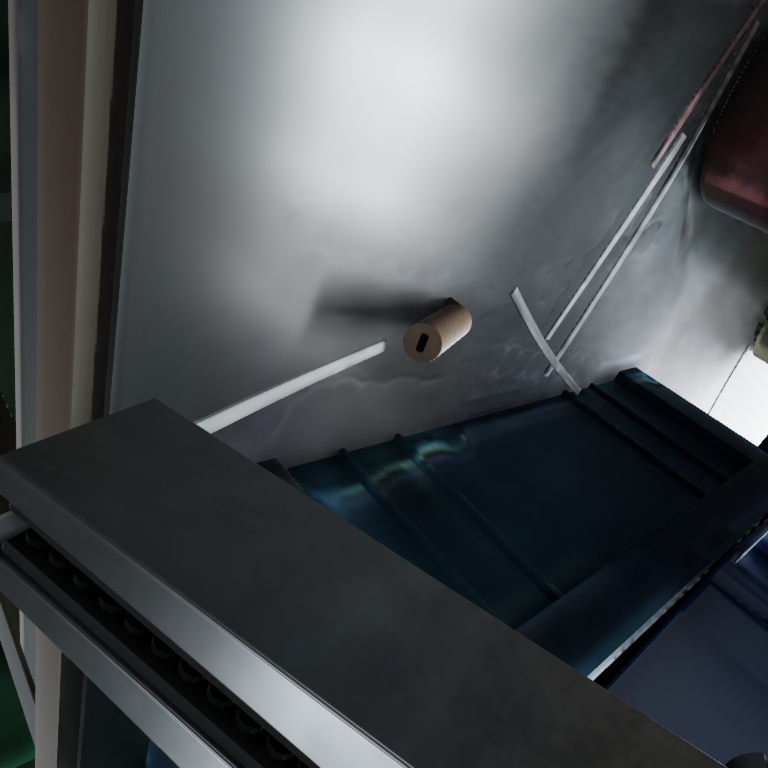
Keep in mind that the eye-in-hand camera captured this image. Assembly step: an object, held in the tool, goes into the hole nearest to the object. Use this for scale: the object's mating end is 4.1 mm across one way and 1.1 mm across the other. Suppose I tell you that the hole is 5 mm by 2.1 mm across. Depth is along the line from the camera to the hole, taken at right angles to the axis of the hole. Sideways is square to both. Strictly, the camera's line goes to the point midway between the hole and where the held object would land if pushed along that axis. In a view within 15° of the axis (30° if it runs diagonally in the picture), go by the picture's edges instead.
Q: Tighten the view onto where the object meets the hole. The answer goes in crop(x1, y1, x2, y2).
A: crop(300, 290, 440, 430)
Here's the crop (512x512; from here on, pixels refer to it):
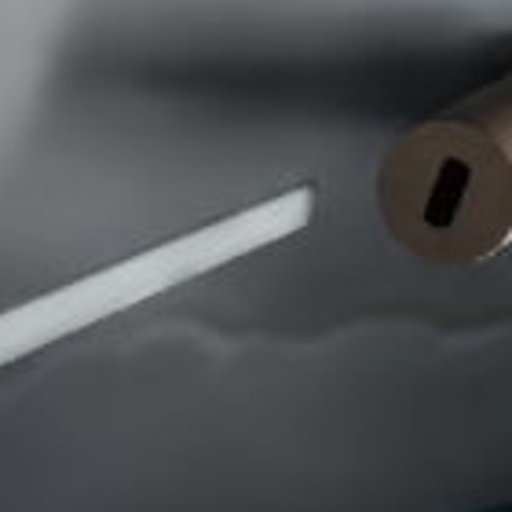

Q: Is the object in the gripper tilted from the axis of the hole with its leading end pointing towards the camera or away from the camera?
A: Towards

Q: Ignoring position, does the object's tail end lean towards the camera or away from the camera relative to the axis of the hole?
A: Away

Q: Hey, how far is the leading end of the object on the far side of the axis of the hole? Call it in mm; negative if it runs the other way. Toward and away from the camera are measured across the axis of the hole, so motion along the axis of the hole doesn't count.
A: 9

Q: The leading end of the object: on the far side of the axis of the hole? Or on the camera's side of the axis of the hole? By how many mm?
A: Far side, 9 mm

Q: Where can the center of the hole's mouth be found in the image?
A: (446, 193)

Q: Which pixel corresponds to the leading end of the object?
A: (305, 203)

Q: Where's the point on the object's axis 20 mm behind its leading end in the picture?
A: (174, 268)

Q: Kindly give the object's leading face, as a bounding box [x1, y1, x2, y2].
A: [292, 179, 318, 226]

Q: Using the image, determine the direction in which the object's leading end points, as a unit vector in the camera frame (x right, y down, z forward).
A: [0.40, -0.25, 0.88]

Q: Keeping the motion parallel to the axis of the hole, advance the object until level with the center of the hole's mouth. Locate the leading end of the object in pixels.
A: (311, 199)

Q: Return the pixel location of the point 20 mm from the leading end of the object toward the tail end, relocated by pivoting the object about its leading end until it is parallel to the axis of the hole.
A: (195, 265)
